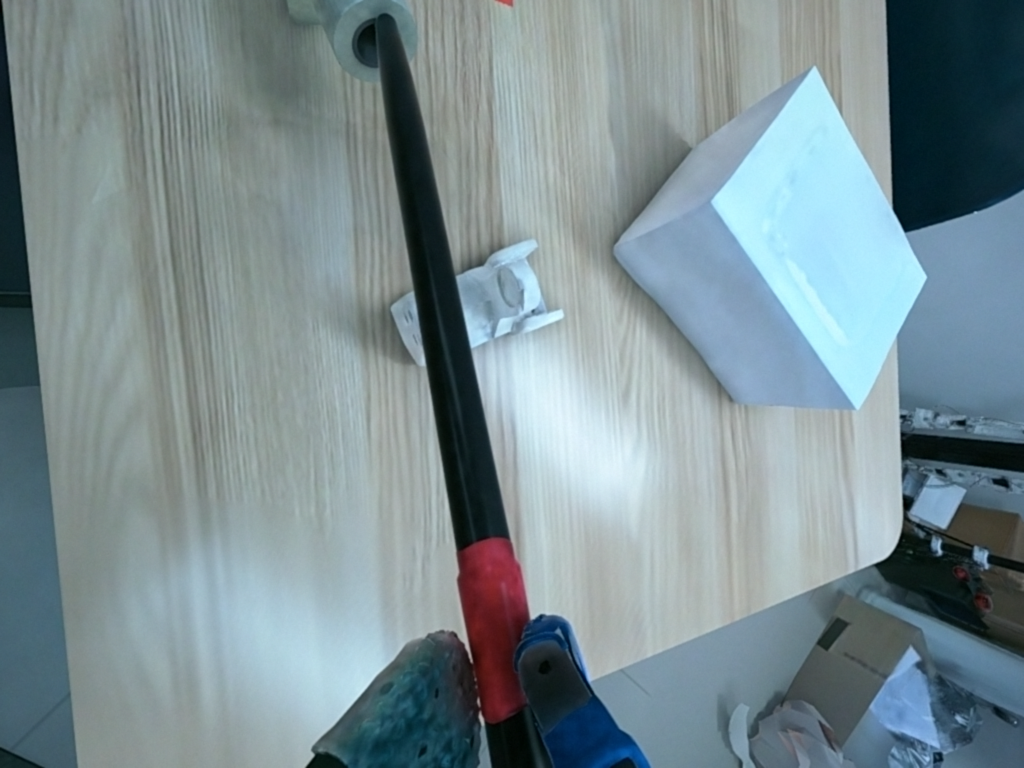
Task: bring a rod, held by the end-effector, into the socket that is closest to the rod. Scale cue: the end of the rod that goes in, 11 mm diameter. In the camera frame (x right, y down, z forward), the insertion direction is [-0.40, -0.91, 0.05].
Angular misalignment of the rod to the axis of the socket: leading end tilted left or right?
right
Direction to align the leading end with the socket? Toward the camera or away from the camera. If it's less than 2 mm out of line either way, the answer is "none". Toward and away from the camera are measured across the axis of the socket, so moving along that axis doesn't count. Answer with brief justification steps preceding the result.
Leading end at (385, 21), socket at (377, 44)
Gap along the axis ≈ 0.5 mm
Pushed straight in, it lands at (385, 20)
Its miss has a component of 17.9 px toward the camera
Scale that way ≈ 2.79 px/mm
Offset = 17.9 / 2.79 = 6.4 mm
So: away
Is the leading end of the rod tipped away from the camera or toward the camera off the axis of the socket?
away
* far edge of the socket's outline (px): (385, 61)
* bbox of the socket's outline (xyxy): [356, 22, 397, 63]
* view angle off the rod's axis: 28 deg
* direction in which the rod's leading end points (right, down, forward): [-0.22, -0.92, 0.31]
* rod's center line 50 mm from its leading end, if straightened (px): (442, 149)
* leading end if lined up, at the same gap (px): (378, 45)
